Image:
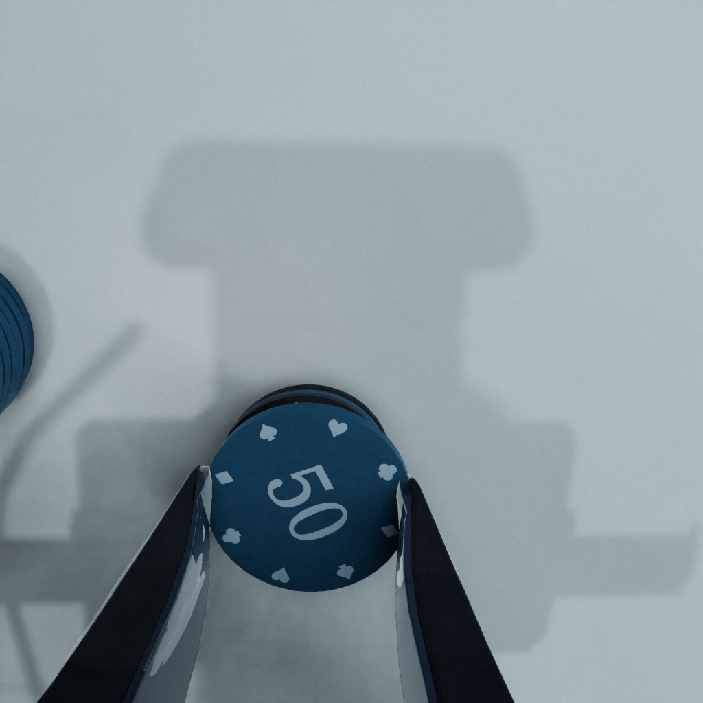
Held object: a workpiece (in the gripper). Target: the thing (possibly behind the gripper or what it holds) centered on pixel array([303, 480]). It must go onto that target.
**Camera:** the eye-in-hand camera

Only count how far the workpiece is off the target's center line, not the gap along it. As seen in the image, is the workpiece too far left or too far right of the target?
Too far right

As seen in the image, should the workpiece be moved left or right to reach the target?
Left

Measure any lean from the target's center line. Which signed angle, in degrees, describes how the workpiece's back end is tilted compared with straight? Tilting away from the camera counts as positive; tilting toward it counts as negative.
+5.1°

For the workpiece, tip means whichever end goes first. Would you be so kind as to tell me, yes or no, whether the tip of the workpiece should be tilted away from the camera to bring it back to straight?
Yes

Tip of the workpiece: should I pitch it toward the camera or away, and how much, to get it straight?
Away, 5.1°

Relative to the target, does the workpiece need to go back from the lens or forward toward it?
Back from the lens, 5.3 mm.

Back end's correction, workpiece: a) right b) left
a

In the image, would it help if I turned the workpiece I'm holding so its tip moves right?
No
